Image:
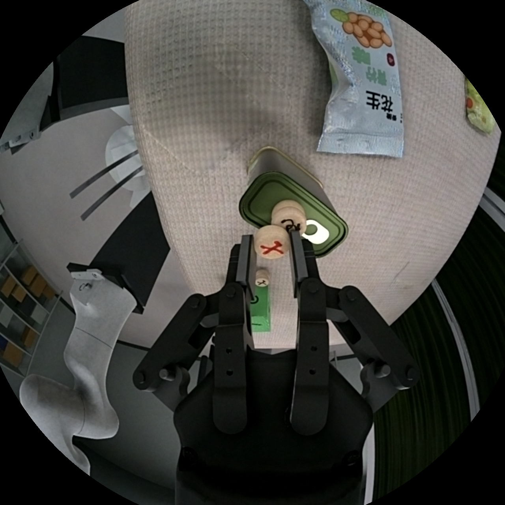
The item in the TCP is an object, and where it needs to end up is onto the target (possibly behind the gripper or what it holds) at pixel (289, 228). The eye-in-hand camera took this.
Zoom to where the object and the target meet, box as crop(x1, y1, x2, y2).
crop(220, 190, 330, 300)
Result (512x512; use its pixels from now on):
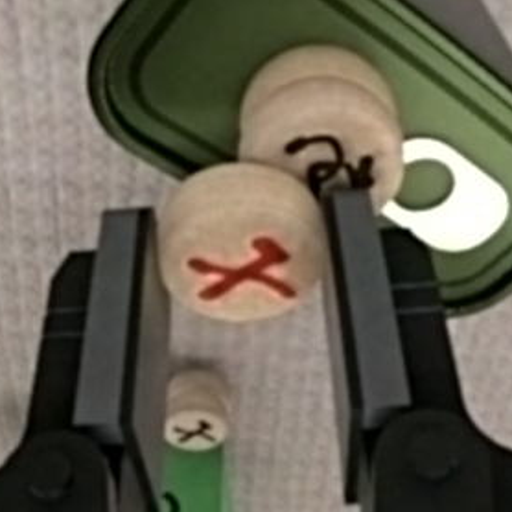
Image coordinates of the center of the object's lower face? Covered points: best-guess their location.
[240, 220]
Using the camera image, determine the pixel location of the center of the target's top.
[325, 176]
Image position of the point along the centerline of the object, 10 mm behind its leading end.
[242, 269]
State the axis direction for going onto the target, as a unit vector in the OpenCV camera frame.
[0.04, -0.69, 0.72]
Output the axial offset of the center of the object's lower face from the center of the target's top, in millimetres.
2
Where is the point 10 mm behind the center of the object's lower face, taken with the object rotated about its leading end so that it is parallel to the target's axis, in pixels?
[242, 265]
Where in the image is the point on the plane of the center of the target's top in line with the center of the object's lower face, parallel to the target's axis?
[239, 212]
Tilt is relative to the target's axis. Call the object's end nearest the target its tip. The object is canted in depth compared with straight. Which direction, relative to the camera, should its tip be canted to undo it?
Away from the camera
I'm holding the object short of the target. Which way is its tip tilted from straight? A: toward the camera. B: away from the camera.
A
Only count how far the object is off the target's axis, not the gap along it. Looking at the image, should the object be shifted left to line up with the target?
No
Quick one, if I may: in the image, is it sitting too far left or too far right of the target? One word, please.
left
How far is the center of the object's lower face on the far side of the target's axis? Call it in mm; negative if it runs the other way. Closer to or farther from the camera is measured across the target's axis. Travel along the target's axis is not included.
5
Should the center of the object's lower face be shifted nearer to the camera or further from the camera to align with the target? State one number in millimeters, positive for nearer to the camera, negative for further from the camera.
5
